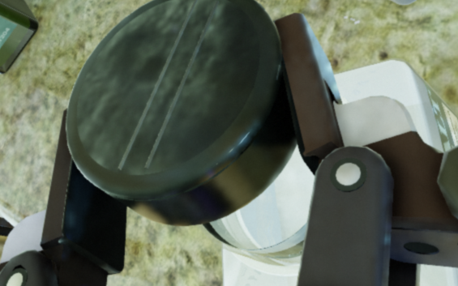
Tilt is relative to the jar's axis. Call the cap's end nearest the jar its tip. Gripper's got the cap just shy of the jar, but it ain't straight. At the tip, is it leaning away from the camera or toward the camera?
Away

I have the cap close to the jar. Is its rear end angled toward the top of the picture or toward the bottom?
Top

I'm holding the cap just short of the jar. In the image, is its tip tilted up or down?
Down

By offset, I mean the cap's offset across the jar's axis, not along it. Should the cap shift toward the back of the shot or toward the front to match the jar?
Toward the front

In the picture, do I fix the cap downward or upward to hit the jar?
Fix it downward in the picture.

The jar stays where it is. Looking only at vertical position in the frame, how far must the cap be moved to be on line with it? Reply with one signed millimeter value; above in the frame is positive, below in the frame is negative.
-4 mm
